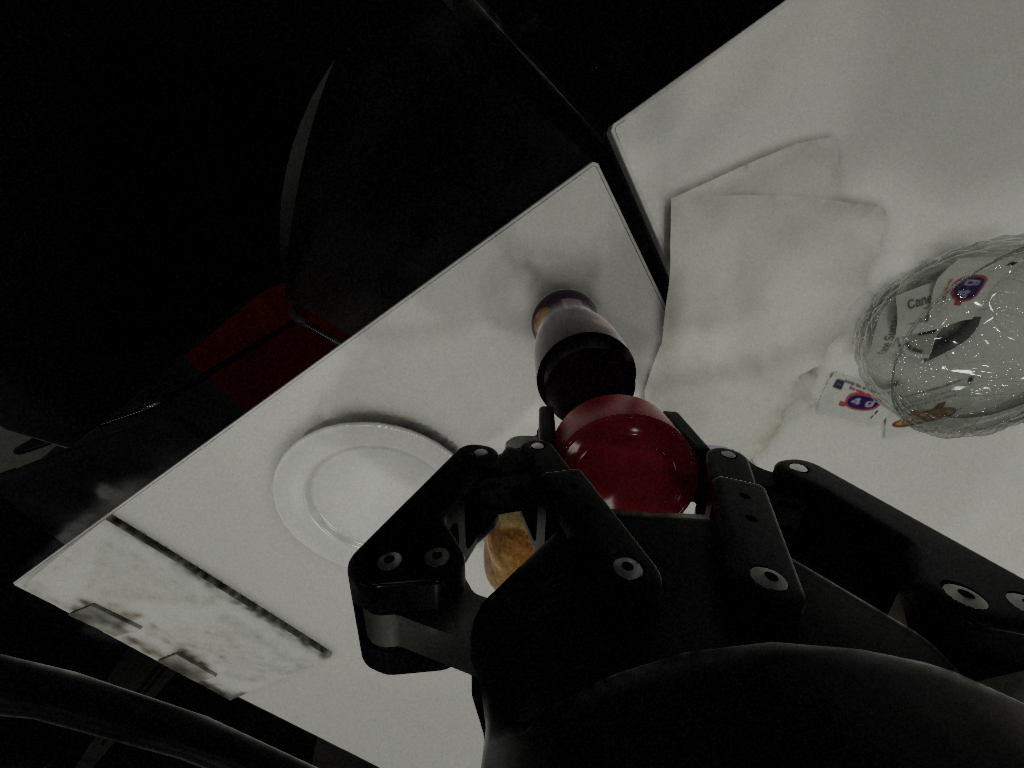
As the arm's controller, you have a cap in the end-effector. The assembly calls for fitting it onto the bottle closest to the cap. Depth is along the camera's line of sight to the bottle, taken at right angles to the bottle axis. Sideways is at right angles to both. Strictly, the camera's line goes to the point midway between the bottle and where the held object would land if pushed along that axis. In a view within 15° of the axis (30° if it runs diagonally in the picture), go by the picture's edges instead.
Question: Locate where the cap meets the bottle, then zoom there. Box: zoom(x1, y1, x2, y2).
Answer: zoom(480, 290, 710, 520)
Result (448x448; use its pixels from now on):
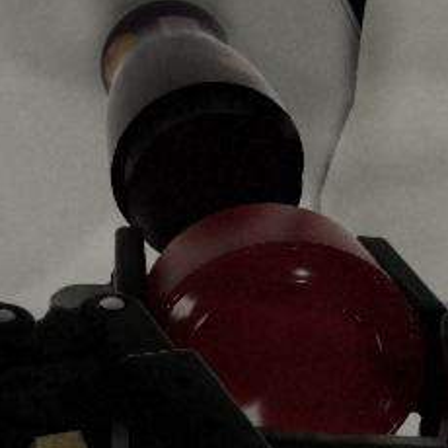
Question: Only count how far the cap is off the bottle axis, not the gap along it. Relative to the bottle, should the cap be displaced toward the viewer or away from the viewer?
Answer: Toward the viewer
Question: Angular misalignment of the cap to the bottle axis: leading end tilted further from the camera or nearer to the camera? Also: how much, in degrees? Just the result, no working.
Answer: further, 10.3 degrees
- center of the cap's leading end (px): (259, 315)
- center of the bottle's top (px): (214, 193)
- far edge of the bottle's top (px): (240, 262)
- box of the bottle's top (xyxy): [127, 113, 302, 266]
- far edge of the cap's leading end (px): (296, 412)
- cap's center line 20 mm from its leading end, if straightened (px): (285, 383)
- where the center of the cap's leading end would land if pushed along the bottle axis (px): (228, 233)
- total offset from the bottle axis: 1.21 cm
